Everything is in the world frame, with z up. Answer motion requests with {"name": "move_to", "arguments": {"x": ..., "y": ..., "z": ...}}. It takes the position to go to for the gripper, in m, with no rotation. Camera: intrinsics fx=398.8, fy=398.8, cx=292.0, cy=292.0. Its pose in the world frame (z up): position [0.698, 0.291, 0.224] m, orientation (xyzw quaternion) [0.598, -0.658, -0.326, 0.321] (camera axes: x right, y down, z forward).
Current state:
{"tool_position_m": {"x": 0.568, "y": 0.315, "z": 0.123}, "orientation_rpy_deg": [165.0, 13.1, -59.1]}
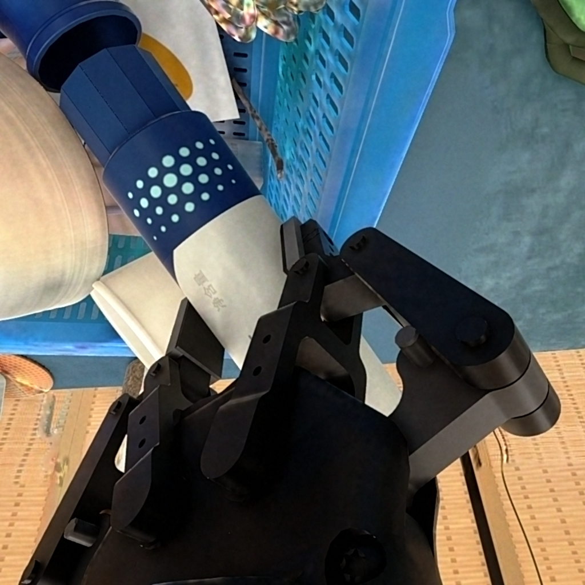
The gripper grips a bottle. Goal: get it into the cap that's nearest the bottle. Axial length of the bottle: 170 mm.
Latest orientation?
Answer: [165.0, 13.1, -59.1]
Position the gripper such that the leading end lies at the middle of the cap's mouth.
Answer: {"name": "move_to", "arguments": {"x": 0.574, "y": 0.323, "z": 0.110}}
